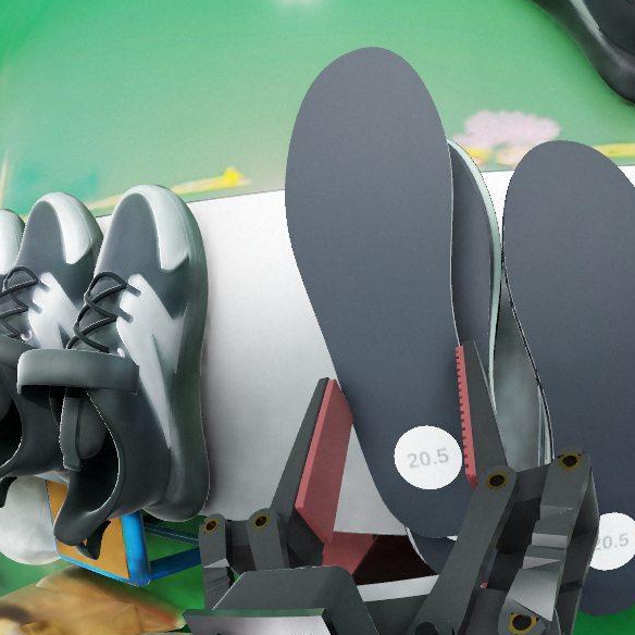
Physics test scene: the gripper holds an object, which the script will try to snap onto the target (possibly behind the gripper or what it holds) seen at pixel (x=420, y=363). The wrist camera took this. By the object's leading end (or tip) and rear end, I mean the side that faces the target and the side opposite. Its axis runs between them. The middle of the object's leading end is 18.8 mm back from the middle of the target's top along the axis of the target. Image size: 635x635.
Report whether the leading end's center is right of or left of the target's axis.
left
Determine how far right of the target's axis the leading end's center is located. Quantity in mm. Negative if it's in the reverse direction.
-14.7
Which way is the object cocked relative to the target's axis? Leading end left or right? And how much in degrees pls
0 deg
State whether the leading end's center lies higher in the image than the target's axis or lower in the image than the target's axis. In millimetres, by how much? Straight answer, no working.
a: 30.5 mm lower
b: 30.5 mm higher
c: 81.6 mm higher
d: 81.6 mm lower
b
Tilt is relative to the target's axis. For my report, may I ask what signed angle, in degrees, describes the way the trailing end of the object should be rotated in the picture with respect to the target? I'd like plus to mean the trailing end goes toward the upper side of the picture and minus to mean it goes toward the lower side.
+6°
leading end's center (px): (380, 294)
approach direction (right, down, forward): [0.12, 0.12, 0.98]
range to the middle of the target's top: 22.9 cm
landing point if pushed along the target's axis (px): (389, 297)
